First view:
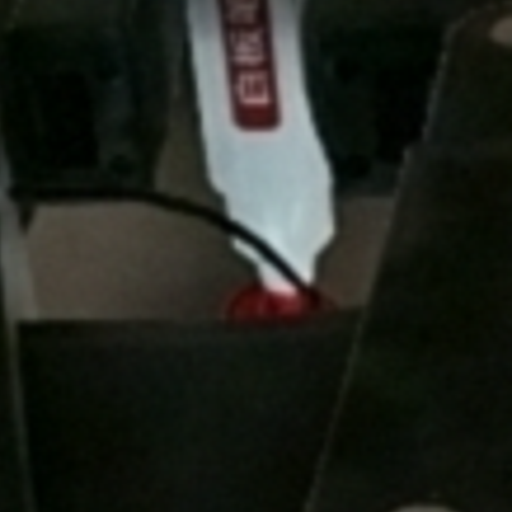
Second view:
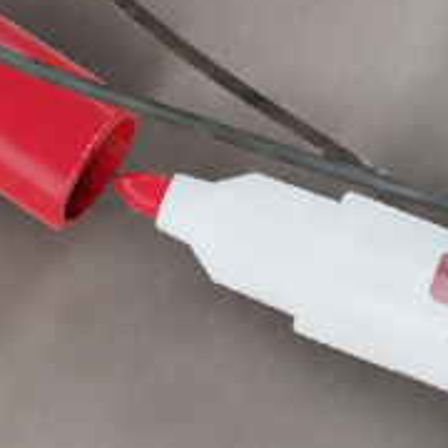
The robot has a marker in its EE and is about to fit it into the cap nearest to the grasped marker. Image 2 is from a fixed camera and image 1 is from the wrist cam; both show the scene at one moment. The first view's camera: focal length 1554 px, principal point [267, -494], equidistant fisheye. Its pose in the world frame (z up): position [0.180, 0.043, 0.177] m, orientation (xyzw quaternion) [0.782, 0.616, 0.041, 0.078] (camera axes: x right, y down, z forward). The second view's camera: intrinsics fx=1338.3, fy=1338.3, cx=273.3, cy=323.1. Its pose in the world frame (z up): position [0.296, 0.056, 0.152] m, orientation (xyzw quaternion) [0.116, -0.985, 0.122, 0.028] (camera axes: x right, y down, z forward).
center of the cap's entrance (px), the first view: [285, 317]
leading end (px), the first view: [291, 311]
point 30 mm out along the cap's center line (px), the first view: [314, 140]
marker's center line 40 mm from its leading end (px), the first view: [263, 65]
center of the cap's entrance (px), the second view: [100, 169]
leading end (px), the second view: [117, 180]
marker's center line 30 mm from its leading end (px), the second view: [369, 280]
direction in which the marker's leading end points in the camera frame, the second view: [-0.93, -0.37, 0.03]
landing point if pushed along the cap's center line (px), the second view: [96, 167]
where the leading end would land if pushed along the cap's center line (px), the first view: [288, 325]
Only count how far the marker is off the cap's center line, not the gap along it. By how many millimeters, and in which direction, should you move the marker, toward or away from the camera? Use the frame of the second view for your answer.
1.8 mm away from the camera
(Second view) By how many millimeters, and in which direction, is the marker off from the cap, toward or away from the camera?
1.8 mm toward the camera
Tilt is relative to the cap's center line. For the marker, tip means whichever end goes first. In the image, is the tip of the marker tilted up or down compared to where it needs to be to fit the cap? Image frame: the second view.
down
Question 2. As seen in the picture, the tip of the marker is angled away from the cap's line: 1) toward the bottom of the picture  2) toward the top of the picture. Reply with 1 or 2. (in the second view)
1
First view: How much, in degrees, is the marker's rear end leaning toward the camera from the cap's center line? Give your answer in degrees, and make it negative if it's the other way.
2
